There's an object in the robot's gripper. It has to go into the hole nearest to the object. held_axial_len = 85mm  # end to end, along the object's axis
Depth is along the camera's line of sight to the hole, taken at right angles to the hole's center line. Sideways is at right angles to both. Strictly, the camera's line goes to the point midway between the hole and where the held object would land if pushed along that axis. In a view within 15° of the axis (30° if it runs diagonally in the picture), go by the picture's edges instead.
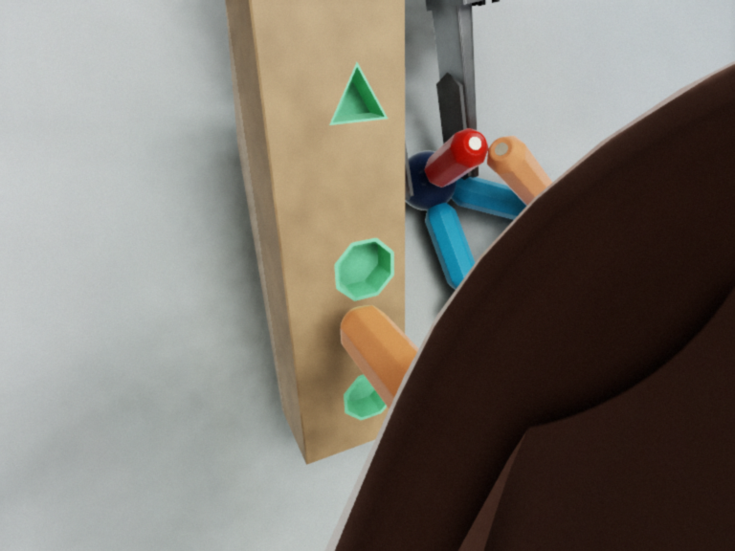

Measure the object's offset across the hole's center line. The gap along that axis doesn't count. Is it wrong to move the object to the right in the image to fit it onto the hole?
No
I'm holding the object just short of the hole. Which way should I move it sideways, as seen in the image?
Right.
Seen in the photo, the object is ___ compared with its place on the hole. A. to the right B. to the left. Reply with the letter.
B
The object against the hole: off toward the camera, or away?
away
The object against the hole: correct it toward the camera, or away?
toward the camera
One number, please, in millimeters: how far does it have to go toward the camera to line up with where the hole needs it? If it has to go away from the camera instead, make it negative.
+2.8 mm
